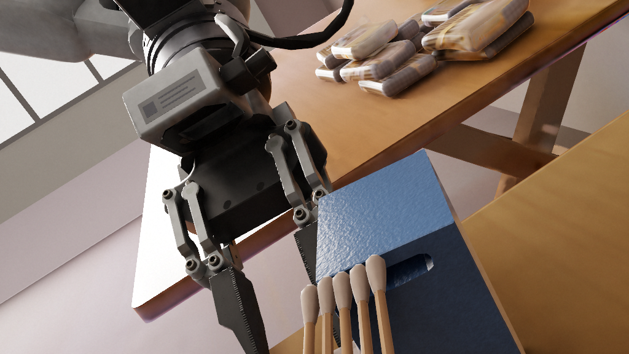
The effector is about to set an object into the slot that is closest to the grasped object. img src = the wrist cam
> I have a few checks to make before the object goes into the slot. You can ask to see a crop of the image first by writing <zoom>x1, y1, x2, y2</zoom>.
<zoom>220, 74, 500, 354</zoom>
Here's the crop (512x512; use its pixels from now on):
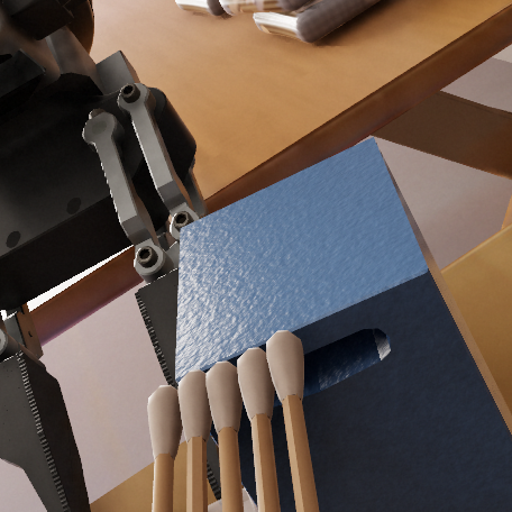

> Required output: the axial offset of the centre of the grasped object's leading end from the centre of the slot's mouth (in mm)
3 mm

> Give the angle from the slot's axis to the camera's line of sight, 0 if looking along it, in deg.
35°

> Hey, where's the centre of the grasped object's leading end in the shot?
(226, 364)

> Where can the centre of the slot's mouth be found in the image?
(313, 372)

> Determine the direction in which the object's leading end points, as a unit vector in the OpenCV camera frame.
[0.02, -0.41, 0.91]

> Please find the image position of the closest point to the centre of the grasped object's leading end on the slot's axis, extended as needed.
(315, 386)

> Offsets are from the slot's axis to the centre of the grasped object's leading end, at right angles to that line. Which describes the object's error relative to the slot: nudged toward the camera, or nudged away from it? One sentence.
It's nudged toward the camera.

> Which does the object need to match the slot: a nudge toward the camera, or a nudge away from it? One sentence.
It needs a nudge away from the camera.

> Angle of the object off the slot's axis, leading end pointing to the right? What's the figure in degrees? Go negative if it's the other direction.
0

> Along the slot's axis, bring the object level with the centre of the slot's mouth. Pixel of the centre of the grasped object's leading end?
(226, 350)

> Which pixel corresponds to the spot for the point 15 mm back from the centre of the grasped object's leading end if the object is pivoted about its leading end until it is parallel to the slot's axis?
(230, 438)

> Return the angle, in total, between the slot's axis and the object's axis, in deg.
0°
